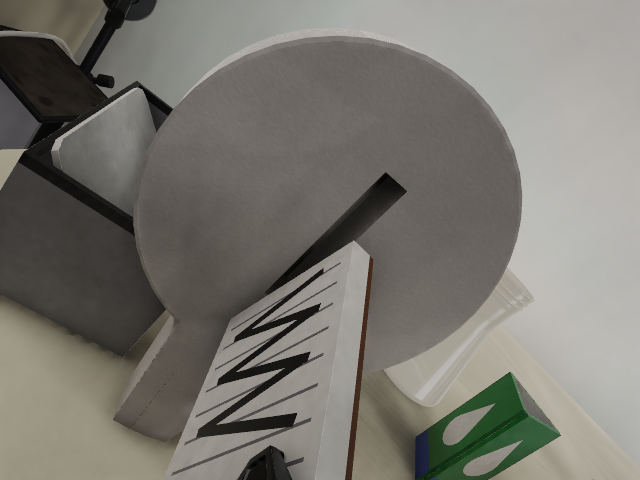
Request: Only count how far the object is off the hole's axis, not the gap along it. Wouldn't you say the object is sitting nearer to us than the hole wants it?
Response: No
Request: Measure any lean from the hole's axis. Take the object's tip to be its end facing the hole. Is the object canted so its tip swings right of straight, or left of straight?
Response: Right
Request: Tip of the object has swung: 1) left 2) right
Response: 2
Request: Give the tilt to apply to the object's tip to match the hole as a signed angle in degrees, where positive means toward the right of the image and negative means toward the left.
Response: -13.1°
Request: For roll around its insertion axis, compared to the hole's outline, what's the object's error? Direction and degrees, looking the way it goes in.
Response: Clockwise 4.6°
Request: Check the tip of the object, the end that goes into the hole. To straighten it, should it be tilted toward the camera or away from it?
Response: Away from it
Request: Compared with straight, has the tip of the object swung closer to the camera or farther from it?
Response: closer
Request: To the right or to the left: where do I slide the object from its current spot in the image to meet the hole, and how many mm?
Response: To the right, 13.2 mm
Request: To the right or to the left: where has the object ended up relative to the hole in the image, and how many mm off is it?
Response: To the left, 13.2 mm
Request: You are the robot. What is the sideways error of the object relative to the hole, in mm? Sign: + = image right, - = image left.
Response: -13.2 mm
